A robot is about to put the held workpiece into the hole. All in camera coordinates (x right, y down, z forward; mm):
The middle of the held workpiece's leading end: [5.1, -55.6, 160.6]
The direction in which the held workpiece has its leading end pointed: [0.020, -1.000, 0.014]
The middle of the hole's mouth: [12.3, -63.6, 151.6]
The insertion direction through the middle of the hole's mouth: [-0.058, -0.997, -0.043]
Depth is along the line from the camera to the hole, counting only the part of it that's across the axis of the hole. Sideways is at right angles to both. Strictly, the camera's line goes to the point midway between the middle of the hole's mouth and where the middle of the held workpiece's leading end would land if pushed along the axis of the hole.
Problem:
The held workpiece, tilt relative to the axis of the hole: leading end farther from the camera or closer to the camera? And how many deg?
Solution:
Farther, 4°
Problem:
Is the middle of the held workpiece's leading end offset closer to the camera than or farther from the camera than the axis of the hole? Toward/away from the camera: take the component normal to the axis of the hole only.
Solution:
Farther
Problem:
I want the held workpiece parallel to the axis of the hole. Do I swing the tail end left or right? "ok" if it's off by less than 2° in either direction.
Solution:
Right
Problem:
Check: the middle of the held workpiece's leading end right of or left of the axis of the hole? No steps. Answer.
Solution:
Left
